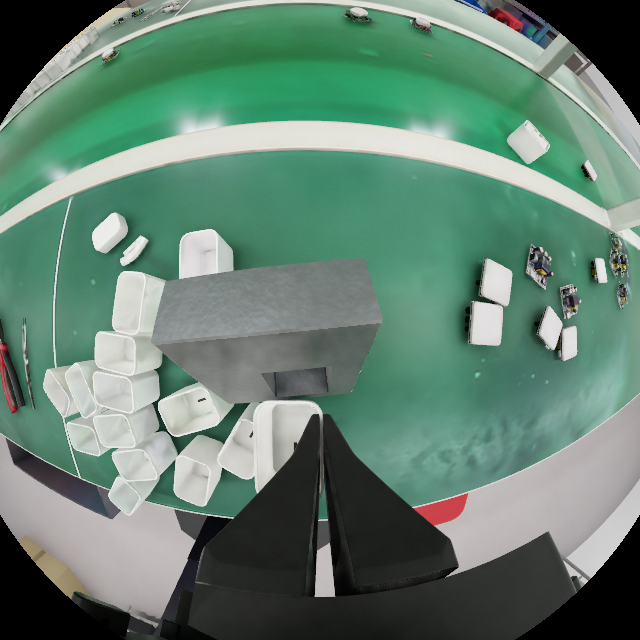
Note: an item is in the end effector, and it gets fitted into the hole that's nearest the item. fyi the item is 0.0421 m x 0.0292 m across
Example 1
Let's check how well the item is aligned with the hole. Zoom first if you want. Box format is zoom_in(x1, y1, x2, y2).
zoom_in(200, 320, 380, 500)
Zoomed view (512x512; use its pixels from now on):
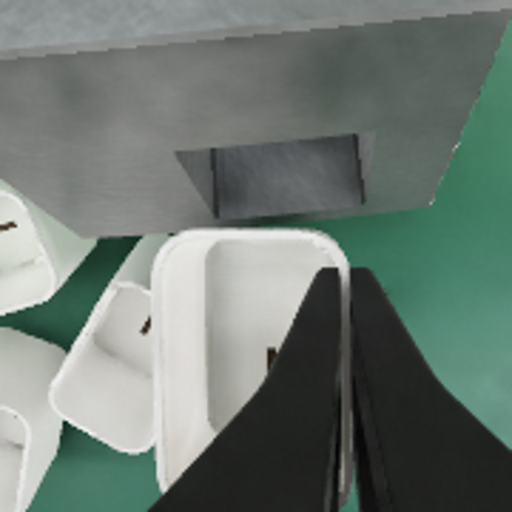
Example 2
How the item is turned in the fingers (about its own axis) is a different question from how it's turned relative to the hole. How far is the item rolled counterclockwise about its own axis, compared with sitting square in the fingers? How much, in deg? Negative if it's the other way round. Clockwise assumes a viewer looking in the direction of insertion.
0
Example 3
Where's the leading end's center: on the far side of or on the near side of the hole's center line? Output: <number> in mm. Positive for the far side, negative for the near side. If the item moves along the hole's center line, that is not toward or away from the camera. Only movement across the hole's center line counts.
0
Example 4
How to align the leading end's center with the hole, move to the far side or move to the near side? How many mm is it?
0 mm
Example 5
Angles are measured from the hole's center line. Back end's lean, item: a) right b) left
b
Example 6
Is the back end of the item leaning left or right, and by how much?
Left, 5°
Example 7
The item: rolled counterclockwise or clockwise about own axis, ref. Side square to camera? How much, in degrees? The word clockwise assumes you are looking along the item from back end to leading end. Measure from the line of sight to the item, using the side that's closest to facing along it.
Counterclockwise, 5°
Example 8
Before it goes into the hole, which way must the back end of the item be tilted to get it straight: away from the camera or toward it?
The back end must be tilted 13° toward the camera.
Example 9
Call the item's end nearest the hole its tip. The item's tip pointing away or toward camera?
toward
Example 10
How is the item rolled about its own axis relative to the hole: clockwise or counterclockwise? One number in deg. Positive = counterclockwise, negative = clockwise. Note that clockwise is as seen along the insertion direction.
0
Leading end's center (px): (261, 228)
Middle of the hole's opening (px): (283, 183)
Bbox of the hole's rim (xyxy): [172, 131, 376, 220]
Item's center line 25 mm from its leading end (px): (263, 369)
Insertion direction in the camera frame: [-0.12, -0.85, 0.51]
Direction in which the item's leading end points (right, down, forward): [-0.02, -0.95, 0.30]
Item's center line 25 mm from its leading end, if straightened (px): (275, 371)
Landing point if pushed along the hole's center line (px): (257, 185)
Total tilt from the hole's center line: 14°
